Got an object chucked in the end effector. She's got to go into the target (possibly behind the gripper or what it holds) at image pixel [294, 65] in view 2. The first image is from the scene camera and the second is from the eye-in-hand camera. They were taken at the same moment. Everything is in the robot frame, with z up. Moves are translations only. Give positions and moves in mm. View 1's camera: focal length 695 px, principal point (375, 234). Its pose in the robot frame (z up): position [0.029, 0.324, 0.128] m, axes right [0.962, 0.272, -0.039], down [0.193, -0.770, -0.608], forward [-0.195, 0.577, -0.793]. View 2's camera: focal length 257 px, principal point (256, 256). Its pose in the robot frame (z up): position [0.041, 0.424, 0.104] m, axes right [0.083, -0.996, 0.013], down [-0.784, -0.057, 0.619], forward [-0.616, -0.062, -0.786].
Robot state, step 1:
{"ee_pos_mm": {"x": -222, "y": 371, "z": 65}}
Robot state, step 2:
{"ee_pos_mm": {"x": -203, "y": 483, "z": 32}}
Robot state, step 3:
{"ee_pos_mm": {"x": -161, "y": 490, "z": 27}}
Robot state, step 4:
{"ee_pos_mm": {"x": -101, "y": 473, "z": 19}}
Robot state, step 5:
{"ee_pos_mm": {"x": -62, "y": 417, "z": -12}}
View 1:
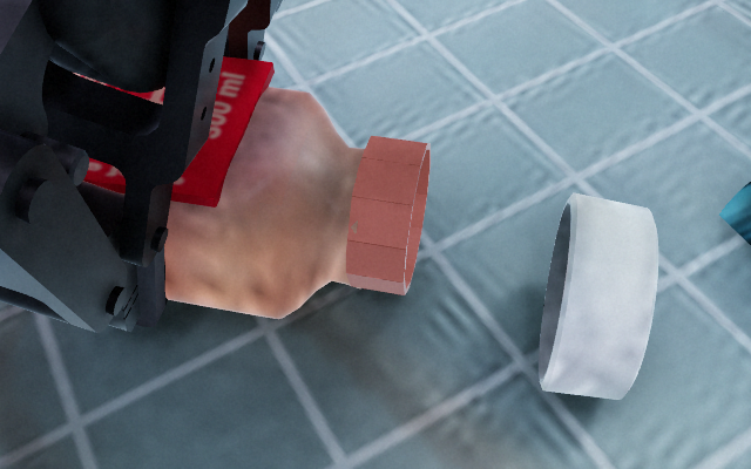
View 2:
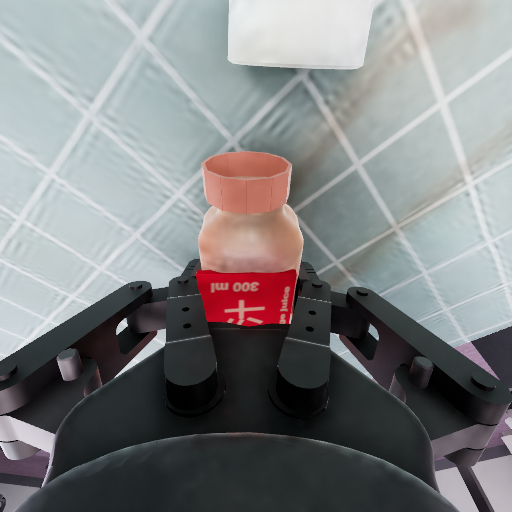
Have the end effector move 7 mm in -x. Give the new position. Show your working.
Now at {"x": -62, "y": 417, "z": -12}
Move by {"x": -7, "y": 0, "z": 0}
x: -62 - 7 = -69
y: 417 + 0 = 417
z: -12 + 0 = -12
Final answer: {"x": -69, "y": 417, "z": -12}
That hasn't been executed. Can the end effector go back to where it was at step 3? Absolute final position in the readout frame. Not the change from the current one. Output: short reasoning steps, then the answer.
Now at {"x": -62, "y": 417, "z": -12}
Move by {"x": -99, "y": 73, "z": 39}
x: -62 - 99 = -161
y: 417 + 73 = 490
z: -12 + 39 = 27
Final answer: {"x": -161, "y": 490, "z": 27}
